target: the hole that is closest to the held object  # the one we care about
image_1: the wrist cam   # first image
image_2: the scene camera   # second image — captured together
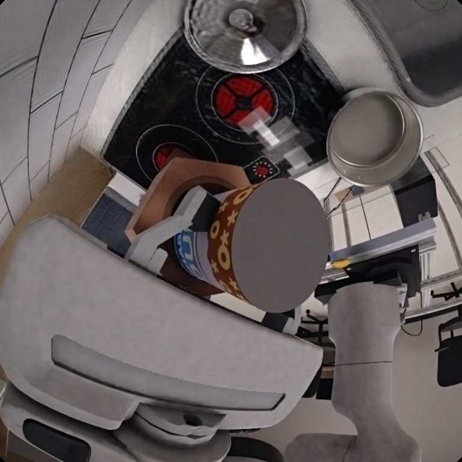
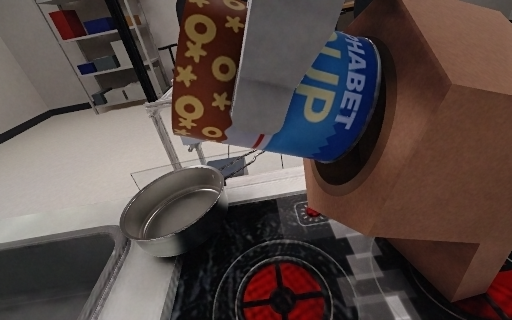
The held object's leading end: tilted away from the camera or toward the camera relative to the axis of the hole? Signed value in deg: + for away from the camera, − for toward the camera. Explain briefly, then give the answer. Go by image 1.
If it were straight, the held object would be seen about 29° from end-on
It's seen about 26° from end-on
Its back end leans 29 - 26 = 3° toward the camera, so its leading end points away from the camera
Answer: 3
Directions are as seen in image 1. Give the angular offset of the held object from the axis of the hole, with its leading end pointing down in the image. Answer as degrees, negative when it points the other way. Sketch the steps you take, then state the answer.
Leading end at [215, 238]
50 mm back along its center line: [253, 242]
If it were straight, that would be at [257, 238]
The difference has a component of 4.1 px down in the image
At about 1.74 px/mm, that's 4.1 / 1.74 = 2.4 mm
Its back end leans asin(2.4 / 50) = 3° that way, so its leading end points up in the image
Answer: -3
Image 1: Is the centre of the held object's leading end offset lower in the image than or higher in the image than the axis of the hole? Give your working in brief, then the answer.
Leading end at [215, 238], hole at [213, 227]
Gap along the axis ≈ 2.6 mm
Pushed straight in, it lands at [213, 238]
Its miss has a component of 11.2 px down in the image
Scale that way ≈ 1.29 px/mm
Offset = 11.2 / 1.29 = 8.7 mm
Answer: Lower
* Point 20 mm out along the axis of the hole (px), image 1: [226, 226]
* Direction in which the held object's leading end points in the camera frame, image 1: [-0.50, -0.02, 0.87]
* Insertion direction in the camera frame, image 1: [-0.55, 0.03, 0.83]
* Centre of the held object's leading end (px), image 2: [336, 103]
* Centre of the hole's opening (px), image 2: [339, 120]
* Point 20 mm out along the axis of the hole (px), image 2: [304, 114]
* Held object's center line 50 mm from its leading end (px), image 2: [247, 82]
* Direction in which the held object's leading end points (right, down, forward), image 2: [0.96, 0.16, 0.23]
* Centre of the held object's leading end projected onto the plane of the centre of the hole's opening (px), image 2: [340, 104]
